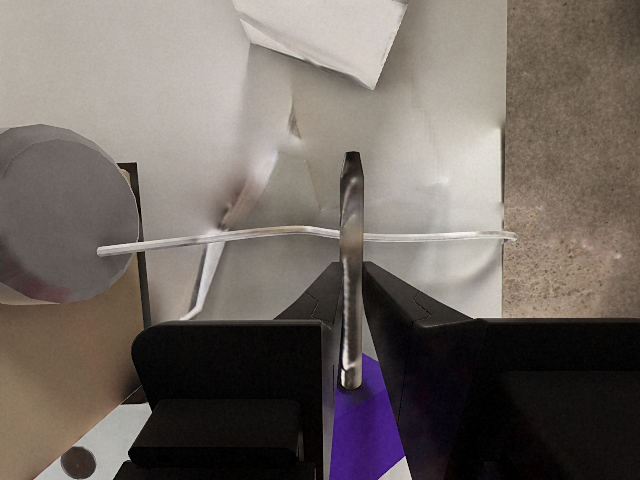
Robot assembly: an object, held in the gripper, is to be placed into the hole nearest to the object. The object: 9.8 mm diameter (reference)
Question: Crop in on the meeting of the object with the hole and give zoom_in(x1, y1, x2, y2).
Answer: zoom_in(280, 310, 430, 460)
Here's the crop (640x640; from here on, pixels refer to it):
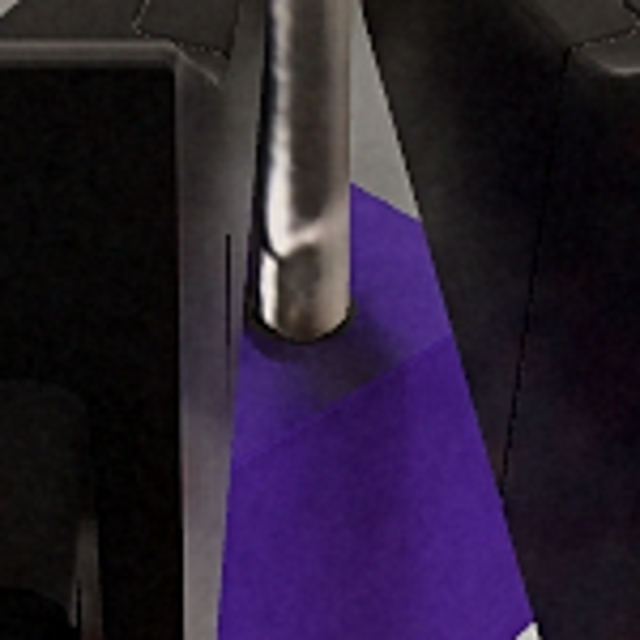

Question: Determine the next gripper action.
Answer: Move the object 6.3 mm to the far side. Then push it straight in.
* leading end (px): (299, 320)
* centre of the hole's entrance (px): (297, 305)
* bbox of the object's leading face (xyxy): [257, 293, 342, 349]
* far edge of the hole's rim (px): (296, 276)
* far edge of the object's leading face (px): (299, 293)
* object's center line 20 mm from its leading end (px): (301, 139)
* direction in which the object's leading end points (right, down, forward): [0.01, 0.99, 0.11]
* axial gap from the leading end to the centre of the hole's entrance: 2.4 mm
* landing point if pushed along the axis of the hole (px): (299, 342)
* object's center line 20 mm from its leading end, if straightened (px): (296, 136)
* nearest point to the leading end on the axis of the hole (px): (296, 284)
